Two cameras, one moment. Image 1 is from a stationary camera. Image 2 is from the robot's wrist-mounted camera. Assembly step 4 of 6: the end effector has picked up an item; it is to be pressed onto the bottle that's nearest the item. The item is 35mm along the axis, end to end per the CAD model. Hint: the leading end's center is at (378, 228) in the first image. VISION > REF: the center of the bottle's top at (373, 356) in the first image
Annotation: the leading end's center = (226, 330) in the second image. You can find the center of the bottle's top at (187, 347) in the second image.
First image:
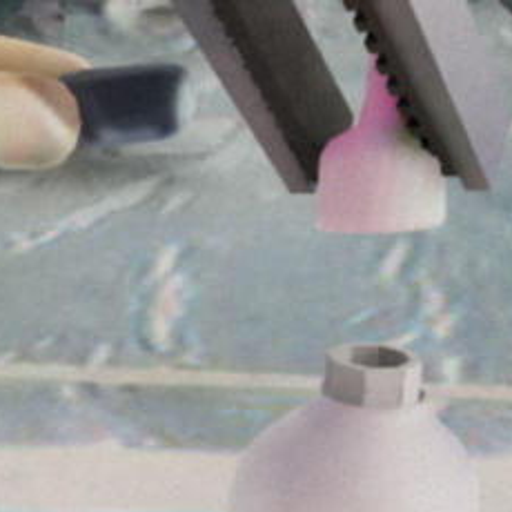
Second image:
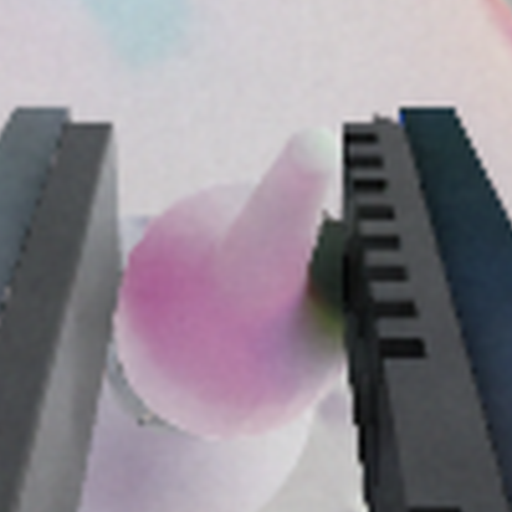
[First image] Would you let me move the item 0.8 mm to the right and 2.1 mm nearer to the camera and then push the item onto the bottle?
No. That move goes the wrong way. Tilt the item's top 2 degrees to the right and 5 degrees nearer to the camera, pivoting on its leading end. Move the item 0.8 mm to the right and 2.1 mm further from the camera. Then guide it straight on.

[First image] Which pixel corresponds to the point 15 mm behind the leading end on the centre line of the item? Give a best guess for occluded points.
(383, 114)

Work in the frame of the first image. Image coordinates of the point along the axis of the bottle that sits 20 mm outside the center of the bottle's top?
(386, 210)

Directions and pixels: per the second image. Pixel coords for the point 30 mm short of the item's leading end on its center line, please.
(290, 181)

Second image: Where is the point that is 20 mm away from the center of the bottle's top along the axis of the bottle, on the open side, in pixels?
(230, 293)

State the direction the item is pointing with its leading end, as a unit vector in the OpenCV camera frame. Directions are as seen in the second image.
[-0.14, 0.22, 0.96]

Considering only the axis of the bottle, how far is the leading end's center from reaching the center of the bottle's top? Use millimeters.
18.1 mm

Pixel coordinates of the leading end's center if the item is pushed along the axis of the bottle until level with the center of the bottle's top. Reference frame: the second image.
(188, 374)

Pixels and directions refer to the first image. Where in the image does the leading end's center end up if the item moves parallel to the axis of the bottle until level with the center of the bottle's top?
(367, 360)
